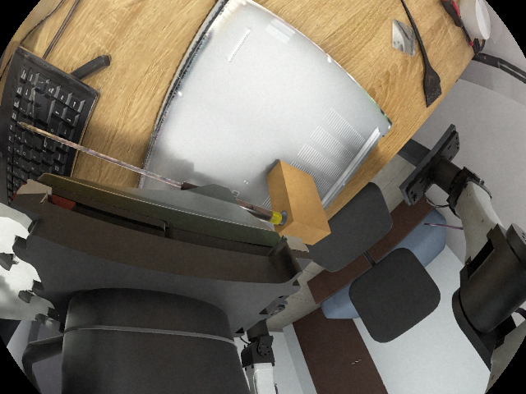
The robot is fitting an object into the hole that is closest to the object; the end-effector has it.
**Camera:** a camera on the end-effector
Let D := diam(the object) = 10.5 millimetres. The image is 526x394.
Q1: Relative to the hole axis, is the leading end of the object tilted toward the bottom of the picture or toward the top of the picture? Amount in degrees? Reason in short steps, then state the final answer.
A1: Leading end at [279, 219]
50 mm back along its center line: [227, 201]
If it were straight, that would be at [226, 202]
The difference has a component of 0.9 px toward the top of the picture
At about 1.32 px/mm, that's 0.9 / 1.32 = 0.7 mm
Its rear end leans asin(0.7 / 50) = 1° that way, so its leading end points toward the bottom of the picture
Final answer: Down, 1°
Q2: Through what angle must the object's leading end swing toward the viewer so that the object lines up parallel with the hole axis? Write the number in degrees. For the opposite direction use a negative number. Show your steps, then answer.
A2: If it were straight, the object would be seen about 56° from end-on
It's seen about 55° from end-on
Its rear end leans 56 - 55 = 1° toward the viewer, so its leading end points away from the viewer
Final answer: 1
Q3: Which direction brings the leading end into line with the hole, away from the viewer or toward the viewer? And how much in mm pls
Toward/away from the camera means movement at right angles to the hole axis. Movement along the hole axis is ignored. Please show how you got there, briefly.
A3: Leading end at [279, 219], hole at [282, 218]
Gap along the axis ≈ 5.2 mm
Pushed straight in, it lands at [283, 220]
Its miss has a component of 2.0 px toward the viewer
Scale that way ≈ 0.64 px/mm
Offset = 2.0 / 0.64 = 3.1 mm
Final answer: Away, 3.1 mm
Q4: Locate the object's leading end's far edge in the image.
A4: [276, 218]
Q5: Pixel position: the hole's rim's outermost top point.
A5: [284, 212]
